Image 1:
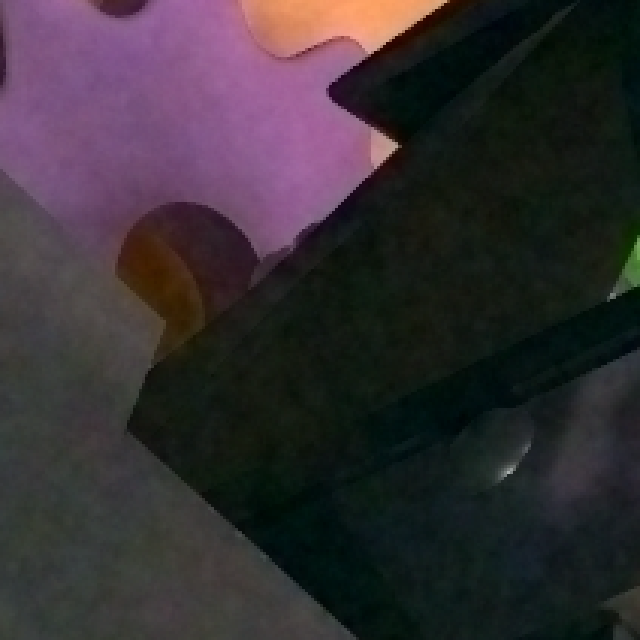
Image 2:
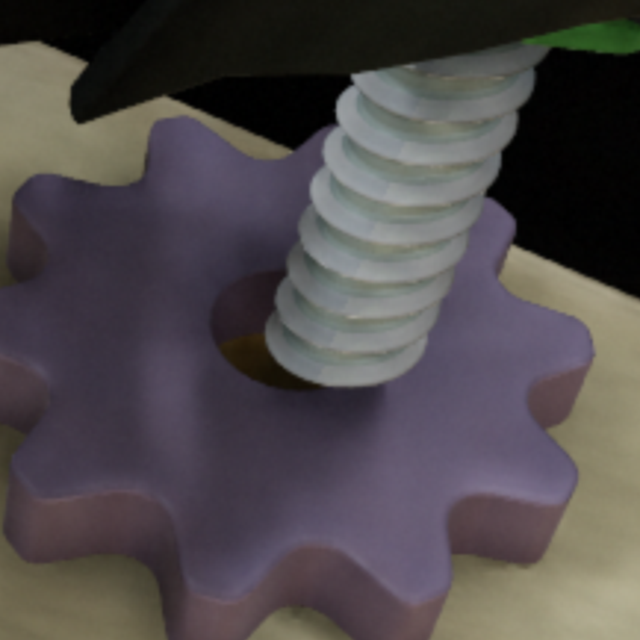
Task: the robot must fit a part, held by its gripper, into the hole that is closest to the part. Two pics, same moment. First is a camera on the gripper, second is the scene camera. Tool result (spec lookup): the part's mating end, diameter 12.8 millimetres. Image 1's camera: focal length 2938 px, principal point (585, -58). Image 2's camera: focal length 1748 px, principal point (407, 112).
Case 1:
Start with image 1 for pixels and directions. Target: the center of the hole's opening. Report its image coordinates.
(194, 291)
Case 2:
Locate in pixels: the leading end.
(300, 320)
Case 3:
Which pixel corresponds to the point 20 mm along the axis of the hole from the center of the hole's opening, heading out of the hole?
(359, 232)
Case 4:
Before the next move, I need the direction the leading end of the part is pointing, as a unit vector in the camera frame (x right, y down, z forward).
[-0.69, 0.29, 0.66]
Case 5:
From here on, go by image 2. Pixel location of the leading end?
(331, 349)
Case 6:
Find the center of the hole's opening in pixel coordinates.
(290, 327)
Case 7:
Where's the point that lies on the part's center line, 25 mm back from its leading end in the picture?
(413, 123)
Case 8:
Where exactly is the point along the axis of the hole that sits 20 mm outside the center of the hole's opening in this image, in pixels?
(335, 153)
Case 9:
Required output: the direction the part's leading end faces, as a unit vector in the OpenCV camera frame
[-0.26, 0.72, 0.64]
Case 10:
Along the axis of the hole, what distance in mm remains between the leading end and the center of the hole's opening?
5 mm
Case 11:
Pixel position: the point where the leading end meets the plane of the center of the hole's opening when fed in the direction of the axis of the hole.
(321, 386)
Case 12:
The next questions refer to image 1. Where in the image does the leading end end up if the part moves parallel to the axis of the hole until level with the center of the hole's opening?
(263, 332)
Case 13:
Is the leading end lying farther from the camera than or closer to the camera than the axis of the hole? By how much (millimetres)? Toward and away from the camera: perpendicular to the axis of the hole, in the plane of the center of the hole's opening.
Farther, 5 mm
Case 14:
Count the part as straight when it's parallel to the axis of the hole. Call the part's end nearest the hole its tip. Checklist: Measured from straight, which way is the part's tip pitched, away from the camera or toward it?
The tip is pitched 3° toward the camera.
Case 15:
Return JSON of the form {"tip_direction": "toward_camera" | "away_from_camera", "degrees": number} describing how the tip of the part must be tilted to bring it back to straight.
{"tip_direction": "away_from_camera", "degrees": 3}
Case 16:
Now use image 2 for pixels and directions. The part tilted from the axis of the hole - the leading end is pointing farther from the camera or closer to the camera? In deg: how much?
Farther, 1°
